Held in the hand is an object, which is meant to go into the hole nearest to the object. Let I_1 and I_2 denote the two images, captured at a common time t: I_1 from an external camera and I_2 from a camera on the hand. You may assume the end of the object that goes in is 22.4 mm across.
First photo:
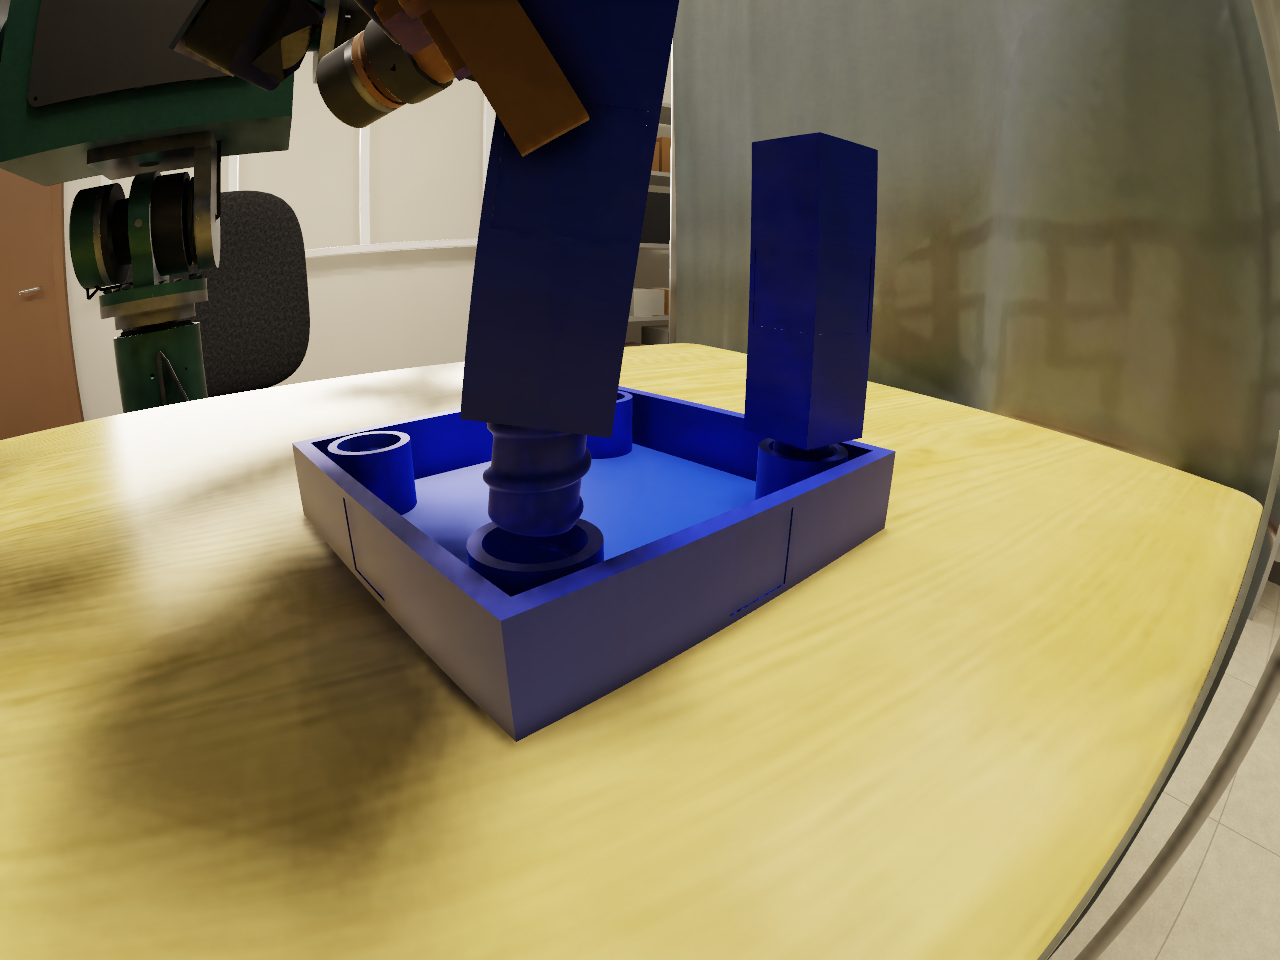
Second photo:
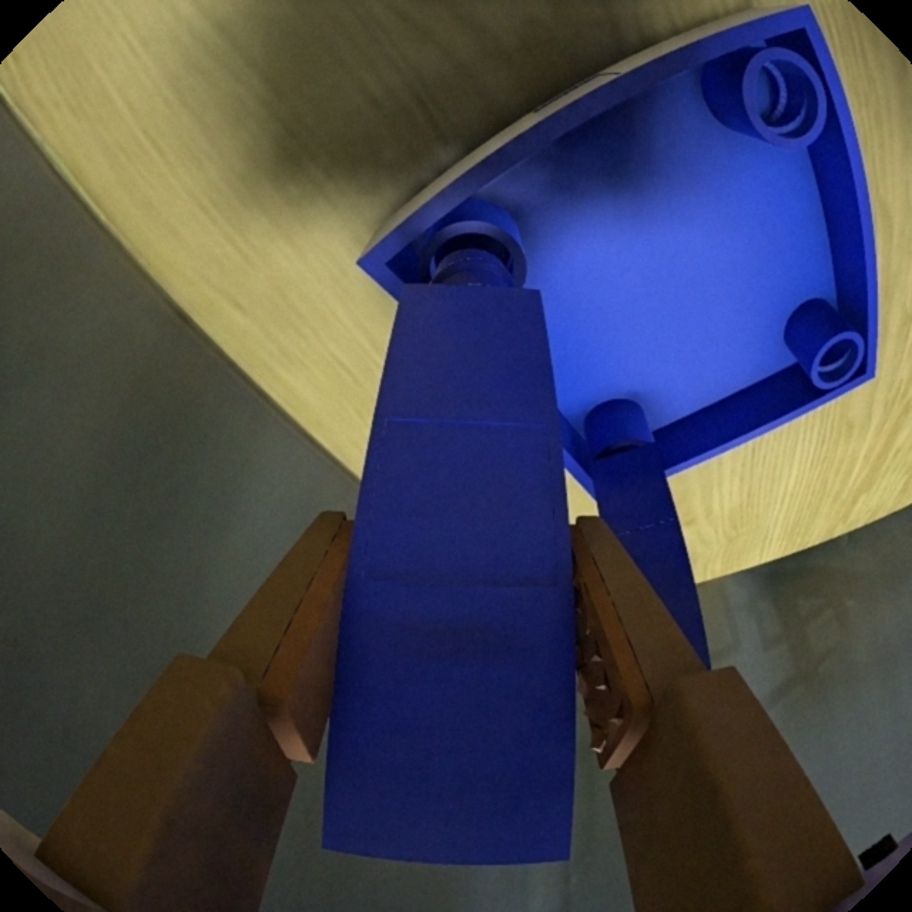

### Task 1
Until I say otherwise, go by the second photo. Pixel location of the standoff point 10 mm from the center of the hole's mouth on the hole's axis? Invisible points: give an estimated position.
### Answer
(472,286)

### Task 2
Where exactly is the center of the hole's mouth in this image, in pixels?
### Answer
(472,271)

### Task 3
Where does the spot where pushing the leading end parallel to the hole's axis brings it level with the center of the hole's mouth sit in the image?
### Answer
(471,270)

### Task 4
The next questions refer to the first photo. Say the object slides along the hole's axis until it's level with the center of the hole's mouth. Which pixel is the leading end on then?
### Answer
(533,540)

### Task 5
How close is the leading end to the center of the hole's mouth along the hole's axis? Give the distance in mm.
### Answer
5.4 mm

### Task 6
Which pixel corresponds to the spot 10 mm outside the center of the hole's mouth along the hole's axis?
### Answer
(532,498)

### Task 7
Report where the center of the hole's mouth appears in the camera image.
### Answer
(534,539)

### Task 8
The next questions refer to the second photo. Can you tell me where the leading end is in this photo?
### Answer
(471,278)

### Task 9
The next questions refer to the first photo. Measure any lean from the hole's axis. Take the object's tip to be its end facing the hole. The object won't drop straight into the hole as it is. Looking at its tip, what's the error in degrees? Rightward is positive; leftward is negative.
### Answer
-8°

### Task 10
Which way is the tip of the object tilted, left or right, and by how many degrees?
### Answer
Left, 8 degrees

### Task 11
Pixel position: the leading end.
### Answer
(532,518)

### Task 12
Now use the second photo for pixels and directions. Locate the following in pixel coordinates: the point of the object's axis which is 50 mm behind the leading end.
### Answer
(465,419)
